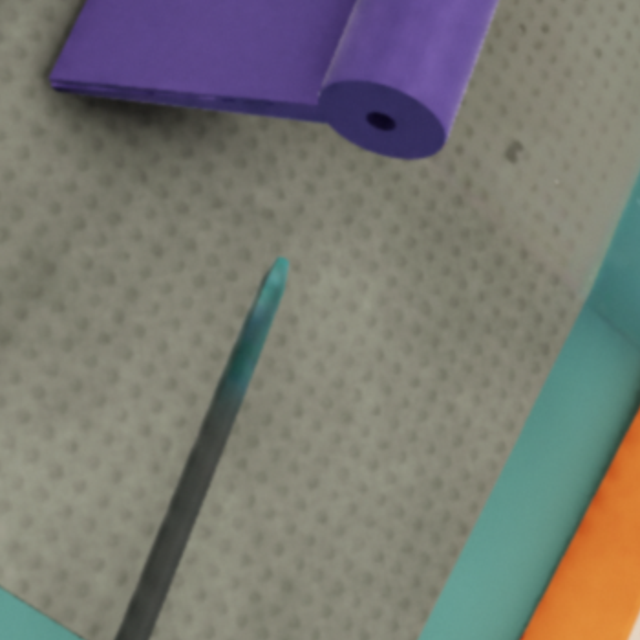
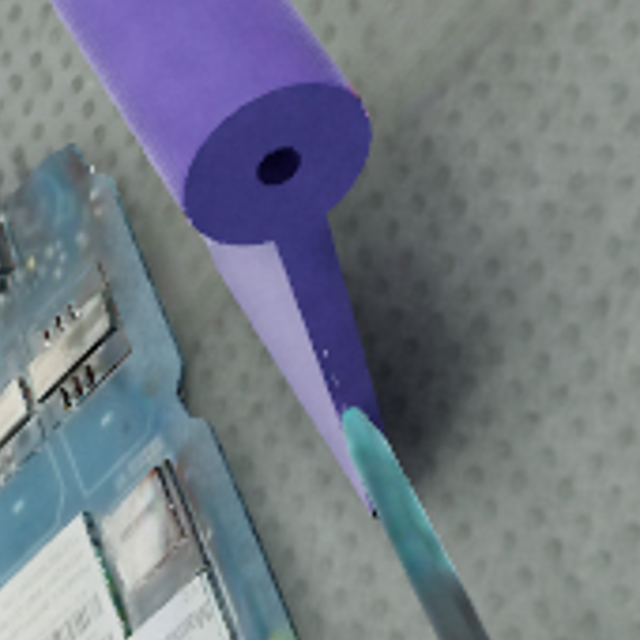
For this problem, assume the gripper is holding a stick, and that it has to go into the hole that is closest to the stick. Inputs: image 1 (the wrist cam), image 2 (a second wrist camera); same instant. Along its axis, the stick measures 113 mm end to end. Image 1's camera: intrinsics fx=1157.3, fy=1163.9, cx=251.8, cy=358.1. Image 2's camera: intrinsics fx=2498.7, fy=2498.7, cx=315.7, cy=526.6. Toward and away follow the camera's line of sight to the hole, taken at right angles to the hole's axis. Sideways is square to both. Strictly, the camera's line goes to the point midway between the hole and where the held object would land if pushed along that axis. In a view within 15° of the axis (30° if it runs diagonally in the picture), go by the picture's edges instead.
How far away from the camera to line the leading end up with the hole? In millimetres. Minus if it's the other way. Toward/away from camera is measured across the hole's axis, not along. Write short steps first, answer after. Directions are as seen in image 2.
Image 2: leading end at (351, 415), hole at (278, 166)
Image 1: leading end at (282, 260), hole at (380, 121)
Let g be the gap along the axis, d the offset away from image 2's camera, and s the offset to the right in image 2
s ≈ -6.8 mm
In image 2 it looks 21.2 mm out along the axis: 0.76 g + 0.65 d + 0.01 s = 21.2
In image 1 it looks -5.5 mm across the axis (right is positive): -0.78 d + 0.62 s = -5.5
Solving: g = 26.6 mm, d = 1.6 mm
=> -1.6
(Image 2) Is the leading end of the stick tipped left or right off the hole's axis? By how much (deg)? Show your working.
Leading end at (351, 415)
20 mm back along its center line: (436, 584)
If it were straight, that would be at (458, 582)
The difference has a component of 19.0 px left
At about 12.16 px/mm, that's 19.0 / 12.16 = 1.6 mm
Its tail end leans asin(1.6 / 20) = 5° that way, so its leading end points right
=> 5° right
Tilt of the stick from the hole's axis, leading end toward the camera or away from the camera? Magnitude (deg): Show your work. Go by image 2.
Leading end at (351, 415)
20 mm back along its center line: (436, 584)
If it were straight, that would be at (458, 582)
The difference has a component of 9.3 px toward the camera
At about 6.22 px/mm, that's 9.3 / 6.22 = 1.5 mm
Its tail end leans asin(1.5 / 20) = 4° that way, so its leading end points away from the camera
=> 4° away
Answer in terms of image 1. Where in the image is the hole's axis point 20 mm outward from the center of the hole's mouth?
(333, 243)
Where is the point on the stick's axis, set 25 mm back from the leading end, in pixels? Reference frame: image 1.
(215, 427)
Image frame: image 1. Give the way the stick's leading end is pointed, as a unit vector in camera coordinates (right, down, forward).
[0.34, -0.86, 0.38]
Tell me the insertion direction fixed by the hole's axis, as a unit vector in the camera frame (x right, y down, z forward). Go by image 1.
[0.36, -0.89, 0.28]
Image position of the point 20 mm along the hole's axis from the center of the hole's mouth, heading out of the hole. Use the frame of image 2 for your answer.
(376, 311)
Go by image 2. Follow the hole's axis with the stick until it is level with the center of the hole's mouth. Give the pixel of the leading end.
(223, 217)
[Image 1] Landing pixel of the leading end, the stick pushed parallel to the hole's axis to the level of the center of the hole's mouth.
(350, 92)
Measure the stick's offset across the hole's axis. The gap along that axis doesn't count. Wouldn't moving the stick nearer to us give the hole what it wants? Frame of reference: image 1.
No
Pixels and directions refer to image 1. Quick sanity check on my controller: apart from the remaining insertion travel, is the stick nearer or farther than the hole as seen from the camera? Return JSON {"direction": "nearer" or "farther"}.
{"direction": "nearer"}
